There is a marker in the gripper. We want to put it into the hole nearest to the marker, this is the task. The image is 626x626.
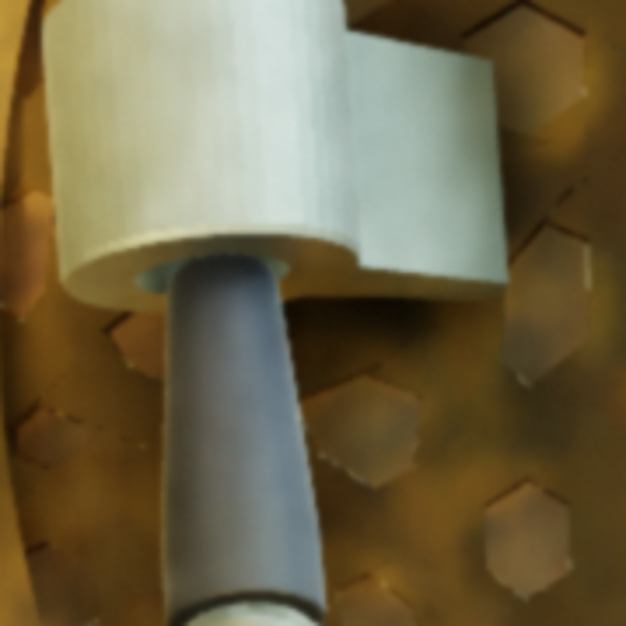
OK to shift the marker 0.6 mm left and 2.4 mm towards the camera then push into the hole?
Not yet. That move goes the wrong way. Tilt the marker's tail end 21° away from the camera, pivoting on its leading end. Shift the marker 0.6 mm left and 2.4 mm away from the camera. Then push it straight in.

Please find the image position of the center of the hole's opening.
(211, 276)

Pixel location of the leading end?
(221, 283)

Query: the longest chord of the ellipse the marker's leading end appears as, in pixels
113 px

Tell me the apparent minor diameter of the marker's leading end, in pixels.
66 px

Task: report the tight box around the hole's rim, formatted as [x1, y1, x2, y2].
[134, 254, 288, 296]

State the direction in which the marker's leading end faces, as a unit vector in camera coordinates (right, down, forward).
[-0.06, -0.94, 0.34]

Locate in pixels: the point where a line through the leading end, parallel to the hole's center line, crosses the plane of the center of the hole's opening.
(220, 265)
